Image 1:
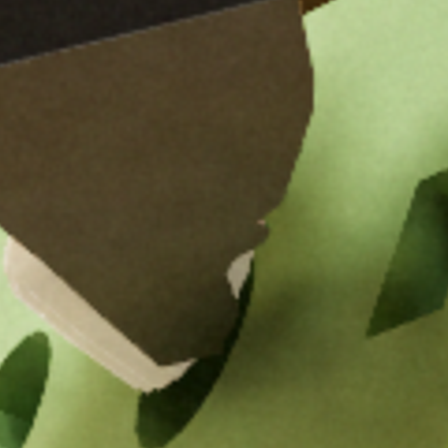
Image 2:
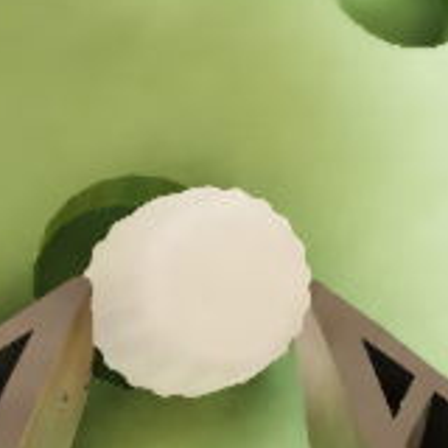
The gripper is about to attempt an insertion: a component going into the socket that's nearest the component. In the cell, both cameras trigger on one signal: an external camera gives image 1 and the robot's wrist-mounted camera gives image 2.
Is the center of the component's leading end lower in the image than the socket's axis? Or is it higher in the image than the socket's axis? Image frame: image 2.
lower

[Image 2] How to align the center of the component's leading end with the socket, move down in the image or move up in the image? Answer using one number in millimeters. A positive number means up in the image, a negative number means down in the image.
2

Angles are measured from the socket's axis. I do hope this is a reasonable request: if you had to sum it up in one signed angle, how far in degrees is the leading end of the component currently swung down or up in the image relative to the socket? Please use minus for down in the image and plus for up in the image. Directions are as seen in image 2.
+6.5°

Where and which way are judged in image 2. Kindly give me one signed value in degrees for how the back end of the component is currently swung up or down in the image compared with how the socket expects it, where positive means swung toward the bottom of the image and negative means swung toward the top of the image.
+6.5°

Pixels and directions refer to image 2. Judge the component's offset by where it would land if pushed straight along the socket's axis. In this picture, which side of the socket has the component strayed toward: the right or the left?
It has strayed toward the right.
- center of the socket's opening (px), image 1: (194, 344)
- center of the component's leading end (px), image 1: (192, 302)
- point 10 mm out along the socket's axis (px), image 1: (78, 289)
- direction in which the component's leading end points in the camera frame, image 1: [0.80, 0.49, 0.35]
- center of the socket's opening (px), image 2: (146, 280)
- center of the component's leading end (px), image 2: (180, 299)
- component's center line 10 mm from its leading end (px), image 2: (212, 285)
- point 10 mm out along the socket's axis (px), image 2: (172, 248)
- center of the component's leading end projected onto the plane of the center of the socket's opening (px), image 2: (177, 302)
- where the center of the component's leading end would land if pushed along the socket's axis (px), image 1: (206, 308)

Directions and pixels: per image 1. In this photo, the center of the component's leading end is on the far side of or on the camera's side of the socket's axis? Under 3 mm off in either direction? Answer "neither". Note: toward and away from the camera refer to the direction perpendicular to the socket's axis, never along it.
neither

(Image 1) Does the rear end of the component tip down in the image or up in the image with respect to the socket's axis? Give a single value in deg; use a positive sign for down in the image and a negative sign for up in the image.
-5.6
